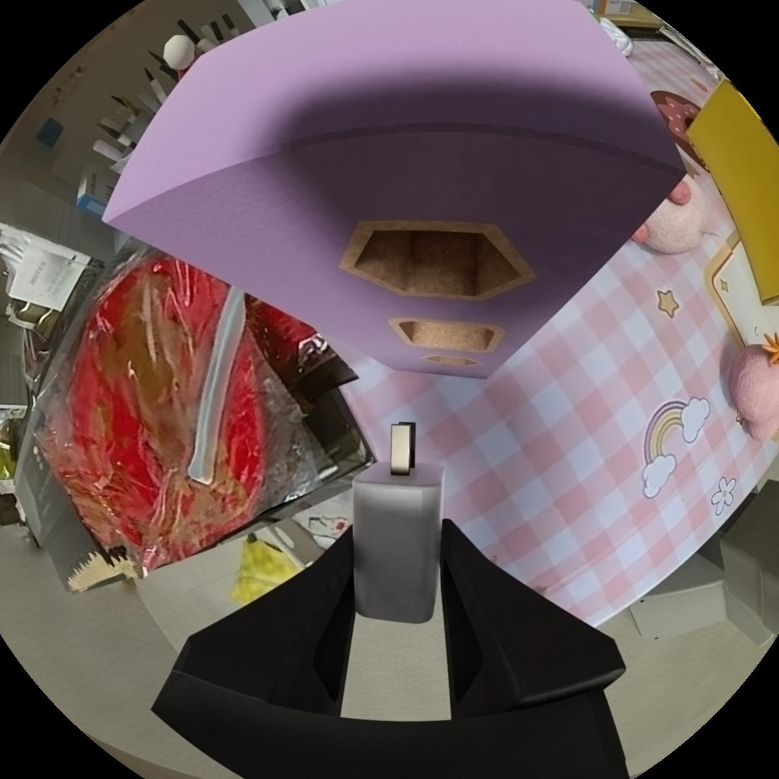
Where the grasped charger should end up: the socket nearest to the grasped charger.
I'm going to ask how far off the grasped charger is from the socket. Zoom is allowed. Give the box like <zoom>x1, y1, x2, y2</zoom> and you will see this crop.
<zoom>190, 220, 630, 660</zoom>
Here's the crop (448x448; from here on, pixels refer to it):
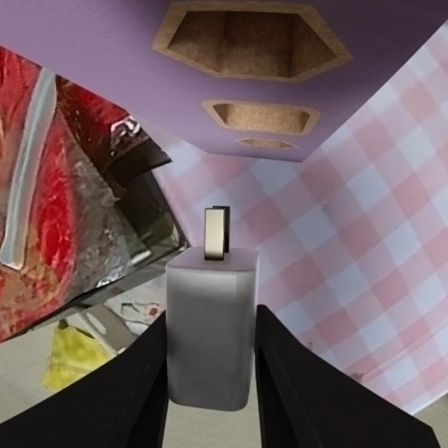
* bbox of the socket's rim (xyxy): [208, 102, 312, 134]
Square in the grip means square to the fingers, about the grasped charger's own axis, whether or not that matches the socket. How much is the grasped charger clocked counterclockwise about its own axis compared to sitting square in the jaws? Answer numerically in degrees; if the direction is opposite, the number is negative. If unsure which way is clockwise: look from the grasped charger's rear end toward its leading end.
9
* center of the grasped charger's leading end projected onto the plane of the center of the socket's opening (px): [228, 118]
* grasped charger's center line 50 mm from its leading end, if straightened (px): [200, 347]
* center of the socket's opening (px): [262, 120]
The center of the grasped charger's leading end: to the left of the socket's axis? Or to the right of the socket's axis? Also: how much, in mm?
left, 11 mm
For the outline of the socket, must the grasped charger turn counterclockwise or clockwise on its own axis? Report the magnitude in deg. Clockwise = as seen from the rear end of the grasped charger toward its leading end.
0 degrees
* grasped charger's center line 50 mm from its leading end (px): [215, 349]
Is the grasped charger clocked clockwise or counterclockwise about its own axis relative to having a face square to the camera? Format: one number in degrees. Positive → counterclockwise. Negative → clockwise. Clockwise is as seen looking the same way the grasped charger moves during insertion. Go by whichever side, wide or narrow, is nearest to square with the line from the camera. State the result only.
9
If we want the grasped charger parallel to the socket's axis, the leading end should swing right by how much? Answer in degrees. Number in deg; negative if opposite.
6
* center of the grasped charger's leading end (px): [218, 206]
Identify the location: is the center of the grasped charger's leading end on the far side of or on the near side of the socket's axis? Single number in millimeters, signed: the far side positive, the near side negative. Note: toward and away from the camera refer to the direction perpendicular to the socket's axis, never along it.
2
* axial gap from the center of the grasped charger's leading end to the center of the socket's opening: 29 mm
